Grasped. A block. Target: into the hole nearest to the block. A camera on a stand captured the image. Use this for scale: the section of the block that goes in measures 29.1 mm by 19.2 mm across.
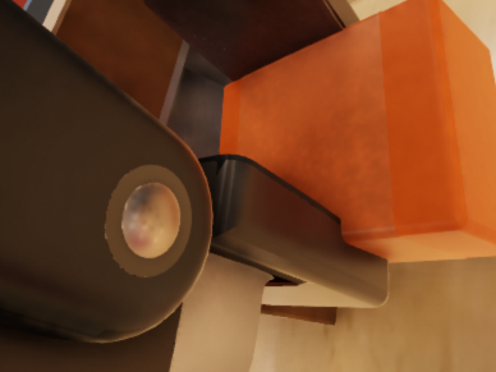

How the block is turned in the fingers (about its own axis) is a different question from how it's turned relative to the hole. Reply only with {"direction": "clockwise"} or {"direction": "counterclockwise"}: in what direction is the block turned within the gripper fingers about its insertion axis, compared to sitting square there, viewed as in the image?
{"direction": "counterclockwise"}
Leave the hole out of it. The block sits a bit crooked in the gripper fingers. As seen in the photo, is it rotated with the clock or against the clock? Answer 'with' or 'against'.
against
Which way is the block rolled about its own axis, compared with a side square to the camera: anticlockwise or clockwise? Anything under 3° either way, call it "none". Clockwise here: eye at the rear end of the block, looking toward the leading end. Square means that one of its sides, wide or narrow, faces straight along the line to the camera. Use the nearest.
clockwise
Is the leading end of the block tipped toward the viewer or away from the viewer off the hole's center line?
toward
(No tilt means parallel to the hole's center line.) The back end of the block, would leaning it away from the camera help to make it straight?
No
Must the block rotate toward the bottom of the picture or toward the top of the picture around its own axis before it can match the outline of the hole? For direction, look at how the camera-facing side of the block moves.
up
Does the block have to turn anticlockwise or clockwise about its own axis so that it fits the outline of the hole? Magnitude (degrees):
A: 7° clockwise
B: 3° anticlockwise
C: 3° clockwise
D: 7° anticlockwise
A
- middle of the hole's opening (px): (226, 128)
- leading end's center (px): (259, 175)
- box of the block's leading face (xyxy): [206, 81, 297, 266]
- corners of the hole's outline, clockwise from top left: (194, 28), (283, 80), (257, 229), (145, 194)
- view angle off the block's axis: 45°
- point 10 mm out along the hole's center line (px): (259, 115)
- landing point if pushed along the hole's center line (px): (235, 181)
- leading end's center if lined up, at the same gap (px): (249, 119)
